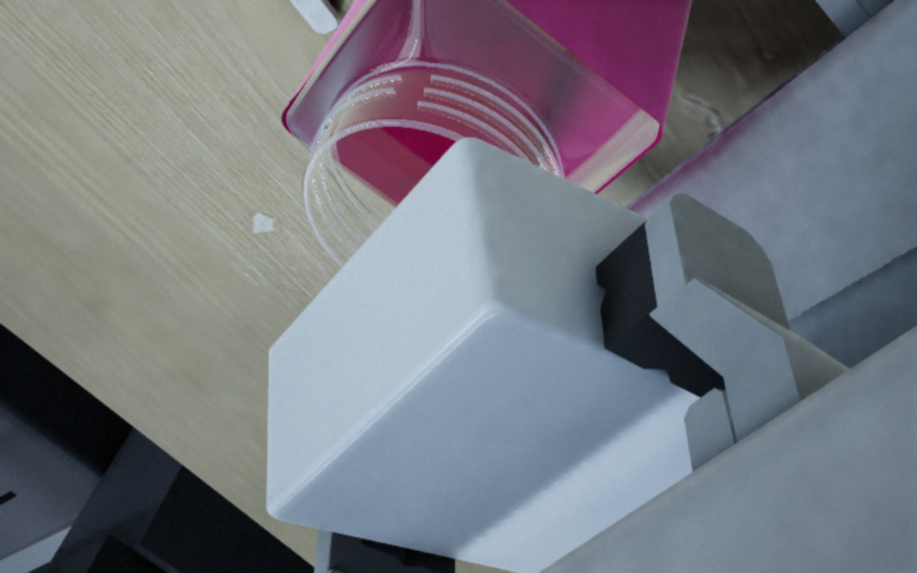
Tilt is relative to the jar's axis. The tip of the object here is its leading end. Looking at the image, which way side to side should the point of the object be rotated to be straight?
Right
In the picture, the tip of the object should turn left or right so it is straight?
right
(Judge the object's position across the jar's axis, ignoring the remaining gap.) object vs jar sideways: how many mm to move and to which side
18 mm, left
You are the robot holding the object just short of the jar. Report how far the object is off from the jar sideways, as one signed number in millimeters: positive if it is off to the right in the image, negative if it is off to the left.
+18 mm
